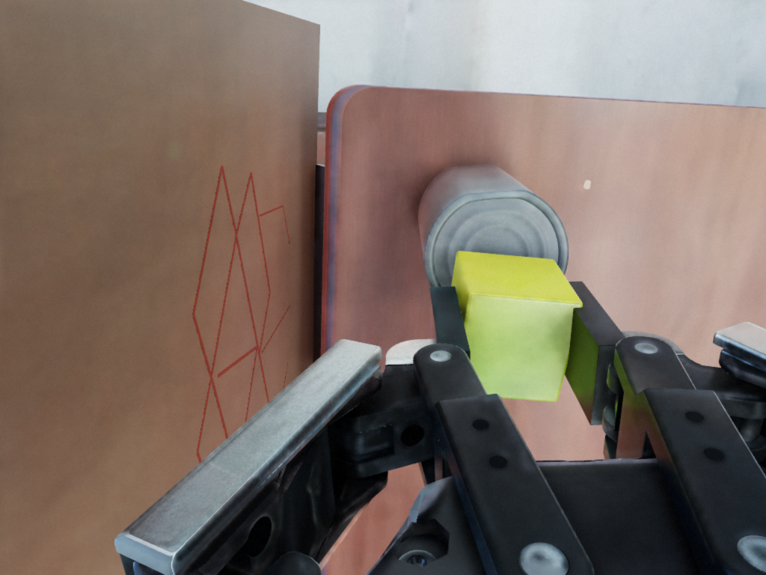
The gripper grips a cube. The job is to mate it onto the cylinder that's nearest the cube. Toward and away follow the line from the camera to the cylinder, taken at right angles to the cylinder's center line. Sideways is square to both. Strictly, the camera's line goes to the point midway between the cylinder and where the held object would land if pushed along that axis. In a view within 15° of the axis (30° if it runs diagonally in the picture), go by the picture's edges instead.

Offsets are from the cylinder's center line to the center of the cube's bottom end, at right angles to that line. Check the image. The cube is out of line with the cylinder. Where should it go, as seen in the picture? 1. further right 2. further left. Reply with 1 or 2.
1

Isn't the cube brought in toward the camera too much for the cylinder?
No

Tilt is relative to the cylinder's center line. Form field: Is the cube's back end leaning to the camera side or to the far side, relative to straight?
The back end leans 7° to the far side.

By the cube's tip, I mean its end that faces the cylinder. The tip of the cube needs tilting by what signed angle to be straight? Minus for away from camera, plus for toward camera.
-7°

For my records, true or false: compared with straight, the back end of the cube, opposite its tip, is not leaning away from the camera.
False
